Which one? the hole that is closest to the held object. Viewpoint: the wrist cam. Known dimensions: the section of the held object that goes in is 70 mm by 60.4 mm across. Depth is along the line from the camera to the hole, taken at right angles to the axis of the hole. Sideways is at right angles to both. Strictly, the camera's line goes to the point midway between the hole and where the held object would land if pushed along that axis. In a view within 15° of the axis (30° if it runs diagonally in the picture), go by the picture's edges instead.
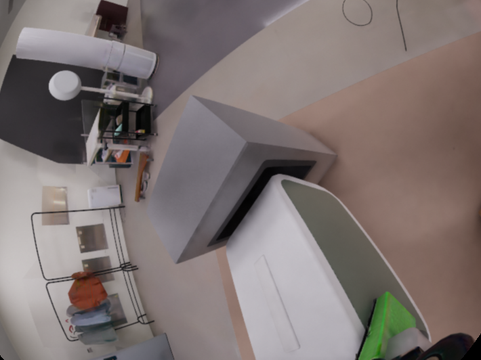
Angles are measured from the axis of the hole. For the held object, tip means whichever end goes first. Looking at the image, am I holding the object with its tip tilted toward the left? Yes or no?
No
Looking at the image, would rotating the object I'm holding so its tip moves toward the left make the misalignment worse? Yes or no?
No
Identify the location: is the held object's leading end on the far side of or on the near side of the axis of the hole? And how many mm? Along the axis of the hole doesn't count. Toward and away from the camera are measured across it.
Hard to tell from this view: somewhere between 1.0 mm to the far side and 12.0 mm to the far side. I'd look again from closer, or from another side.
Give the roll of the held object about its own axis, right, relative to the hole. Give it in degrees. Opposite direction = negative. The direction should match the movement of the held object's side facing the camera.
-1
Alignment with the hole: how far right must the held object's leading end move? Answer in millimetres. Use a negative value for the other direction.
0.0
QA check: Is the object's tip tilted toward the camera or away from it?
The tip is tilted 25° away from the camera.
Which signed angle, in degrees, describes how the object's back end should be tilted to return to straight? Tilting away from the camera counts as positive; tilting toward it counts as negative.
+25°
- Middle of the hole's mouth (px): x=269, y=200
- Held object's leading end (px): x=279, y=210
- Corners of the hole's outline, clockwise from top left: x=265, y=166, x=312, y=165, x=271, y=219, x=214, y=241
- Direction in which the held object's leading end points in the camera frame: [-0.22, -0.55, 0.81]
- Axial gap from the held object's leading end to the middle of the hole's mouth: 9.8 mm
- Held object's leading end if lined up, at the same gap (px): x=278, y=209
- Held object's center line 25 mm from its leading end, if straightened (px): x=302, y=234
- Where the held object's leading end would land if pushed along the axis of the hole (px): x=270, y=201
